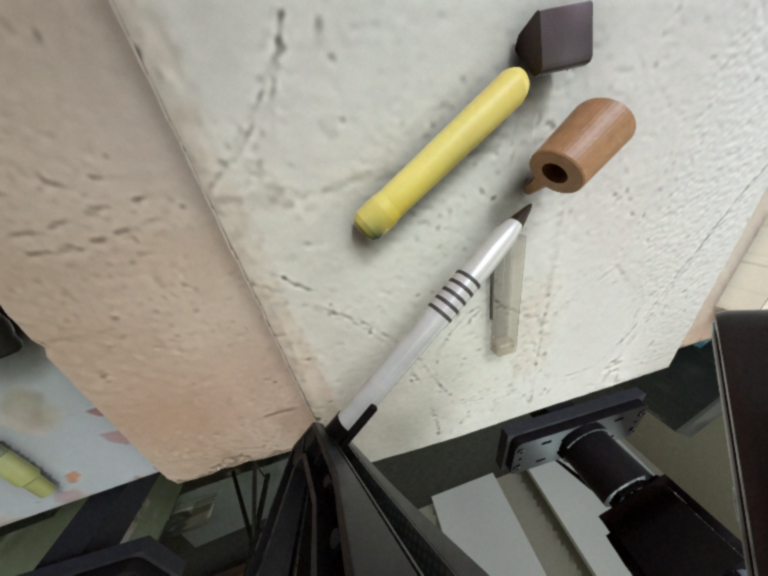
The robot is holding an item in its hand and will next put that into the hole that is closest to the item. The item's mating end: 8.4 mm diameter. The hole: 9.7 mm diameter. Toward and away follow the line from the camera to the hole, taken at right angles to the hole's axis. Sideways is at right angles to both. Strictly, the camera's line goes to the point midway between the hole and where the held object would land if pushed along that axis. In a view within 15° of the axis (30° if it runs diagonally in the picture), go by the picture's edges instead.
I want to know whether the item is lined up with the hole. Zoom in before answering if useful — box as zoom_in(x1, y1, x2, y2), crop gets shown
zoom_in(440, 100, 610, 270)
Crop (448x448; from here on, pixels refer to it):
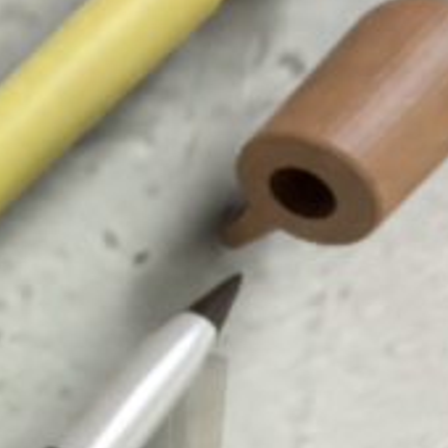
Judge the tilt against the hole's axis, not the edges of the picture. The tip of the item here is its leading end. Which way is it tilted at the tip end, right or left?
left
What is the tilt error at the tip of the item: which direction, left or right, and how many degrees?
Left, 3°
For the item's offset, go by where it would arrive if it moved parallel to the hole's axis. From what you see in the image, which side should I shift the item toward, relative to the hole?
The left
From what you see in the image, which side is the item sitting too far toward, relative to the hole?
The right
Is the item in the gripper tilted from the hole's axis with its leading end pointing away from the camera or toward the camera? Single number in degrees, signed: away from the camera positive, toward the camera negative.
11
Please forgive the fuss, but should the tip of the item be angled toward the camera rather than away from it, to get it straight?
Yes
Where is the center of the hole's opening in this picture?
[301, 194]
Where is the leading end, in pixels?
[240, 274]
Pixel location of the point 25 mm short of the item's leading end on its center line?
[127, 409]
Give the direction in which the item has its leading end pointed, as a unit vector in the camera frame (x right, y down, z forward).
[0.65, -0.76, 0.00]
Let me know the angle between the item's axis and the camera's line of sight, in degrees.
56 degrees
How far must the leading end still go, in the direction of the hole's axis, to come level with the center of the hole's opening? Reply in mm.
12 mm
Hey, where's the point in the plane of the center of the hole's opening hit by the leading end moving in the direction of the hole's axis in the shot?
[310, 201]
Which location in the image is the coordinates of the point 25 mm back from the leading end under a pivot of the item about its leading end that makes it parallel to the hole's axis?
[111, 409]
